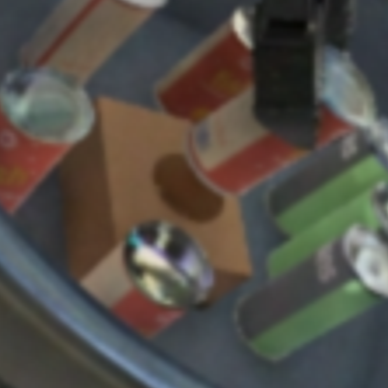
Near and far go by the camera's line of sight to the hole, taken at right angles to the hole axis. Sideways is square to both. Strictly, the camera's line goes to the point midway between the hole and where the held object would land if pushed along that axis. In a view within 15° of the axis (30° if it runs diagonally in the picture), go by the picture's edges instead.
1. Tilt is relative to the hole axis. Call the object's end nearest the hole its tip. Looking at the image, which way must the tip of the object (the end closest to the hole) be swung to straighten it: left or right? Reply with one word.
right
